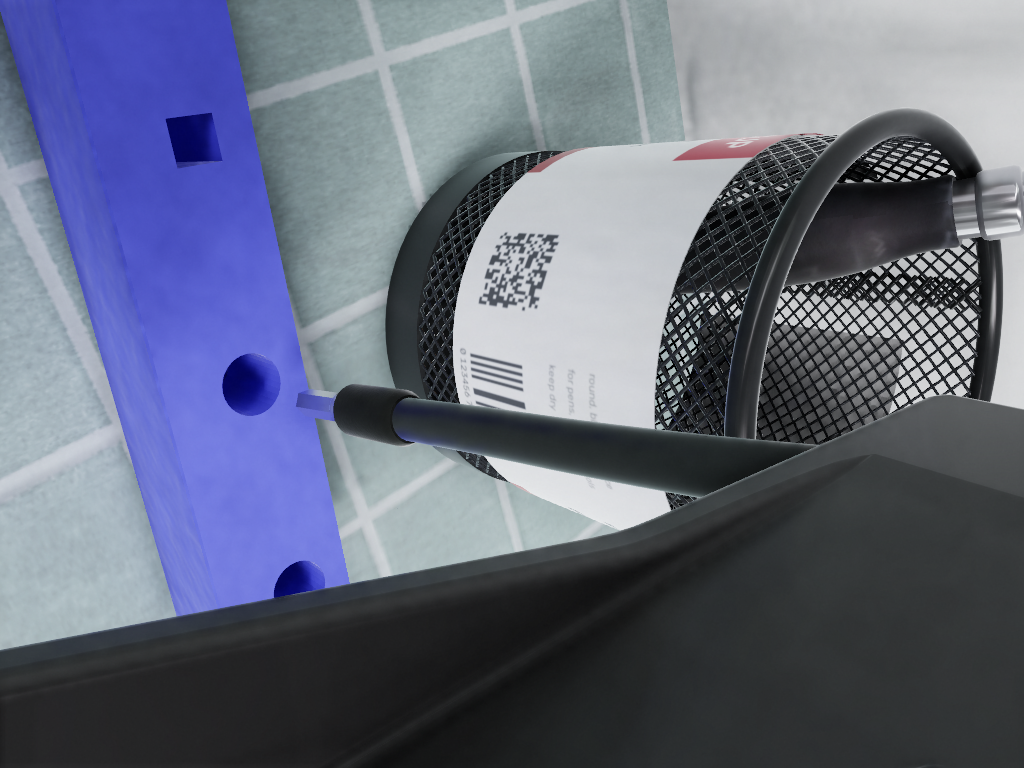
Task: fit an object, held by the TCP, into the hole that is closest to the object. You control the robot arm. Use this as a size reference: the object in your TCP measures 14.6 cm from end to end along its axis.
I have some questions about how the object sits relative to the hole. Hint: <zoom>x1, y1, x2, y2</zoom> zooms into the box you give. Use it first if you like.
<zoom>180, 280, 480, 580</zoom>
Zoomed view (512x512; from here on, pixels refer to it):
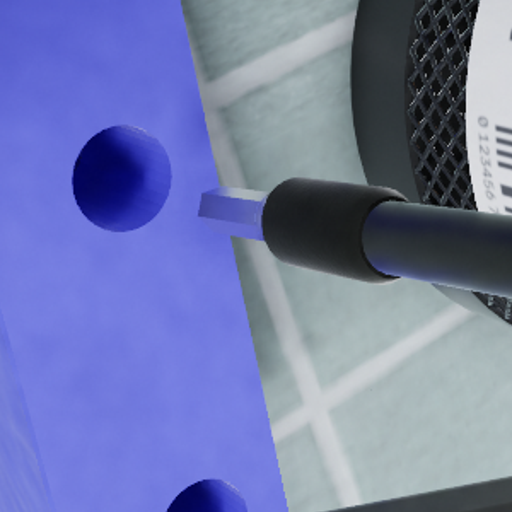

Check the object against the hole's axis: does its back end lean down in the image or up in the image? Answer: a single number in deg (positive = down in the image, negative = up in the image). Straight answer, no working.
-6

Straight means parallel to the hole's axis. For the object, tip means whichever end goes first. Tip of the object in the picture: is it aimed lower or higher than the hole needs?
lower

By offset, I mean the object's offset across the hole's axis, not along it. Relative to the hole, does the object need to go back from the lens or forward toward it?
Forward toward the lens, 5.1 mm.

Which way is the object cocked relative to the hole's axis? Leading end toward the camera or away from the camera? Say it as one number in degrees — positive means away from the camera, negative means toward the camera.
5

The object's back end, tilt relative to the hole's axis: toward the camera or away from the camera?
toward
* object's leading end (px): (214, 208)
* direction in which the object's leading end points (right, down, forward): [-0.64, -0.05, 0.77]
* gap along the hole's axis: 9.4 mm
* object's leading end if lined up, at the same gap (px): (167, 196)
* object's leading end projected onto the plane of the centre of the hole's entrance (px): (168, 190)
